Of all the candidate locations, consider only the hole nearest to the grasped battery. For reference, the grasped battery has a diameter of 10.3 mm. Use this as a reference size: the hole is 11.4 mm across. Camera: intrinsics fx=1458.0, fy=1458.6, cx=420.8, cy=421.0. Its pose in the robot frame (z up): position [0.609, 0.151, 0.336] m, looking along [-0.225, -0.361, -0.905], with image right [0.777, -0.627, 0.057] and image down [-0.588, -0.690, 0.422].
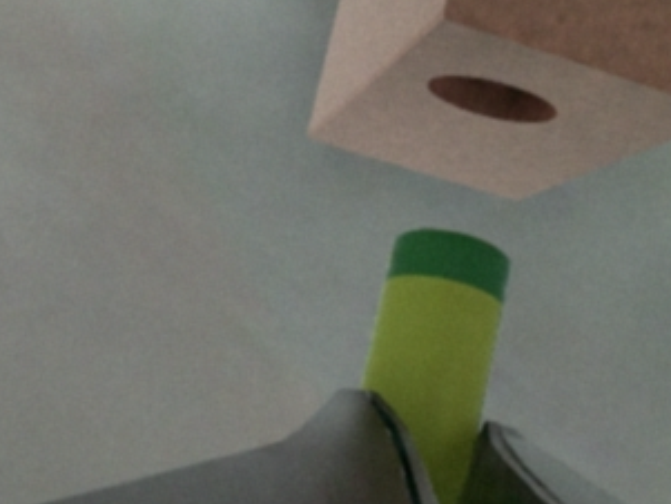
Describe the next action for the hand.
Swing the grasped battery's back end 10° away from the viewer, pivoting on its leading end. Move the grasped battery 2 mm away from the viewer. Then guide it straight in.
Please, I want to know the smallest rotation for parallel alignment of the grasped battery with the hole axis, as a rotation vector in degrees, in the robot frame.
[6, -8, 0]
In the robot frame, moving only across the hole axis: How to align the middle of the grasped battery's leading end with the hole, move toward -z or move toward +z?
-z
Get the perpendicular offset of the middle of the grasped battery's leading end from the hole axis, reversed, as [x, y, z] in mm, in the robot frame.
[-0.3, -0.9, -1.5]
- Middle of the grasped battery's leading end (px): (455, 238)
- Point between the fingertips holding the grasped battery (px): (403, 478)
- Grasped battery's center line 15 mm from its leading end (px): (419, 408)
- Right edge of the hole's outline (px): (556, 115)
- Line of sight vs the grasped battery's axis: 70°
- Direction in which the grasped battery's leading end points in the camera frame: [0.20, -0.95, 0.22]
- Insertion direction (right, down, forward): [0.23, -0.97, 0.05]
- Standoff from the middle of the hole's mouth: 13 mm
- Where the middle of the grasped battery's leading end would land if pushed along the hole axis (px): (490, 93)
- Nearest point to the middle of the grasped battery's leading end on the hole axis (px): (458, 242)
